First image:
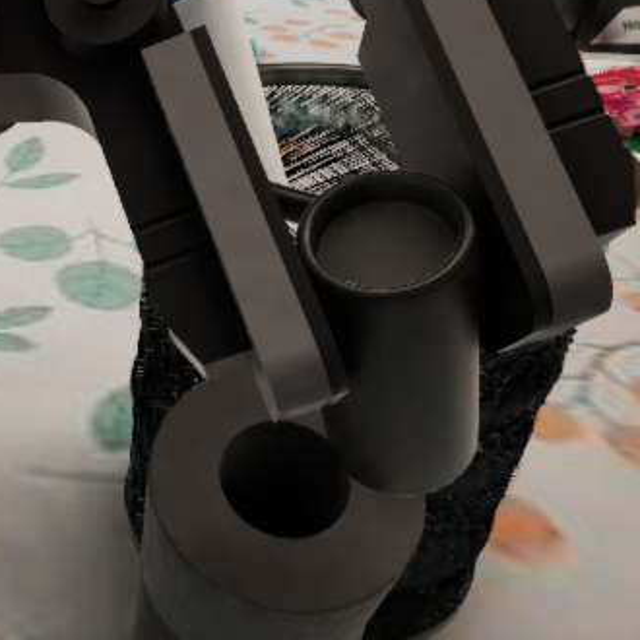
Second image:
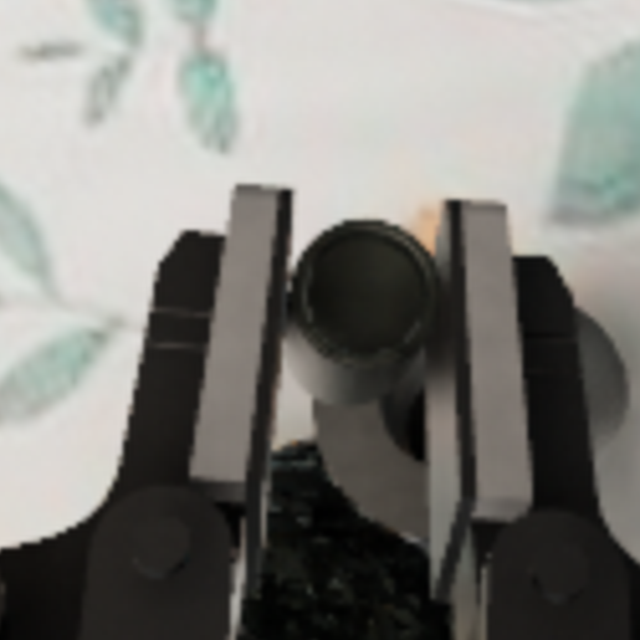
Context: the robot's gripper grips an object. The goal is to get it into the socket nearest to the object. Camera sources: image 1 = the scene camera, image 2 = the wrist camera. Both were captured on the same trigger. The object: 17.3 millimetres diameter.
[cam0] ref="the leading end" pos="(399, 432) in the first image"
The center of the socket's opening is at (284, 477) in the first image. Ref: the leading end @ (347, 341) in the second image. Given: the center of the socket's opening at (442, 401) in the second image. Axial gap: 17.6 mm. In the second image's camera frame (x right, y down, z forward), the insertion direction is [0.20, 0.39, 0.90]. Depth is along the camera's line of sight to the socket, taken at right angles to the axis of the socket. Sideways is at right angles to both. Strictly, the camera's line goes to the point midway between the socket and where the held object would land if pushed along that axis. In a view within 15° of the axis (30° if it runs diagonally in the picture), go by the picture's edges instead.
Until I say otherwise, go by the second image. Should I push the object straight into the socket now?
Not yet. Tilt the object's rear end 15° to the left and 5° toward the top of the picture, pivoting on its leading end. Move the object 10.2 mm to the right and 5.1 mm toward the bottom of the picture. Then slide it straight in.
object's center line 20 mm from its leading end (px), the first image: (392, 343)
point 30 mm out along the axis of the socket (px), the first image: (323, 364)
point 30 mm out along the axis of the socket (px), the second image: (408, 356)
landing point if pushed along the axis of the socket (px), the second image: (371, 368)
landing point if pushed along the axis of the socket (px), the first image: (368, 491)
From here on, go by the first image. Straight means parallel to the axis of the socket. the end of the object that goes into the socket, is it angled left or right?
right
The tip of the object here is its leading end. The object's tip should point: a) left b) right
a
